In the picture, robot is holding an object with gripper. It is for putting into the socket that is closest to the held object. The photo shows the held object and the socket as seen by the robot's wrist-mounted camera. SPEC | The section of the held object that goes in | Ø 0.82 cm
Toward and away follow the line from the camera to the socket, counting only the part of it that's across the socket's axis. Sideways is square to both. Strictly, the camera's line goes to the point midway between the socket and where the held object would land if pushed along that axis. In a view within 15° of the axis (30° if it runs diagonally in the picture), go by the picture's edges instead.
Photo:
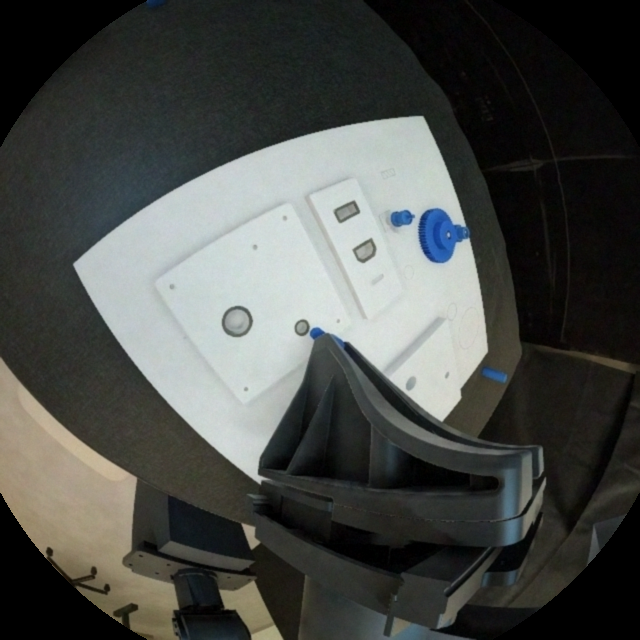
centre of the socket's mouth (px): [302, 327]
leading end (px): [315, 332]
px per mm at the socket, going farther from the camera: 1.2
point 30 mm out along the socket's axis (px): [320, 337]
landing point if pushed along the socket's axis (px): [299, 324]
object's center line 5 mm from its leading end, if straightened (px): [319, 334]
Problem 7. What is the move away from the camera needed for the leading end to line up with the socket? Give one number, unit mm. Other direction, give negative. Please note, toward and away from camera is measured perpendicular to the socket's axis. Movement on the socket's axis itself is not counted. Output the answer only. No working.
2.7
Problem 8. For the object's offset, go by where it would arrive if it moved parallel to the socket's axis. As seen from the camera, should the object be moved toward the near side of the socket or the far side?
far
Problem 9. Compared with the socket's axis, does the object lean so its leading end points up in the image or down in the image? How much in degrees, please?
Can't tell exactly from this view: somewhere between 31° up and 0°. A closer look or another angle would help.
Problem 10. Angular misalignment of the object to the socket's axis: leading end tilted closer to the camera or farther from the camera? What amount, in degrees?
Can't tell exactly from this view: somewhere between 28° closer and 5° farther. A closer look or another angle would help.
